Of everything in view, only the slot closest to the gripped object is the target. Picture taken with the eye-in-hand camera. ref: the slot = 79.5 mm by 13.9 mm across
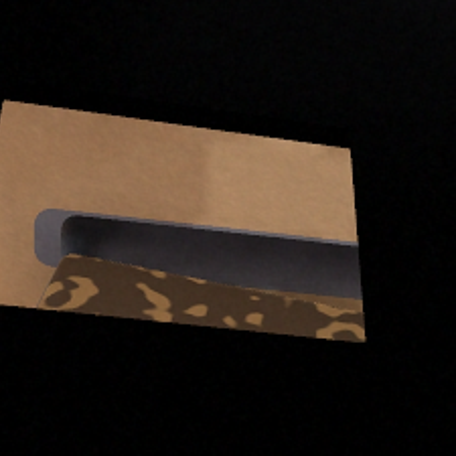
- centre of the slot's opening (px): [231, 257]
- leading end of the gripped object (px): [232, 301]
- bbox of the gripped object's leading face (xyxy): [65, 247, 407, 354]
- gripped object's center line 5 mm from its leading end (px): [229, 315]
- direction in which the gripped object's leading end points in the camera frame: [0.15, -0.65, 0.75]
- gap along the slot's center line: 14.6 mm
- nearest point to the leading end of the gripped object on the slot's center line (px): [233, 294]
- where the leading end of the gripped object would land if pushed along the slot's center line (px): [231, 264]
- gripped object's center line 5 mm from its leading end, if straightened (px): [233, 315]
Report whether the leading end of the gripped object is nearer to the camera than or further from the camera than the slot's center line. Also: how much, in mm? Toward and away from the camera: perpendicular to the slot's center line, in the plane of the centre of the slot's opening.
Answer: 2.0 mm further
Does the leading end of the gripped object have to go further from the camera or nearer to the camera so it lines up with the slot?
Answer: nearer
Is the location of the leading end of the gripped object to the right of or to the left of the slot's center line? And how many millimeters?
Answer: 0.1 mm left
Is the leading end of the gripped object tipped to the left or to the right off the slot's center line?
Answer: right
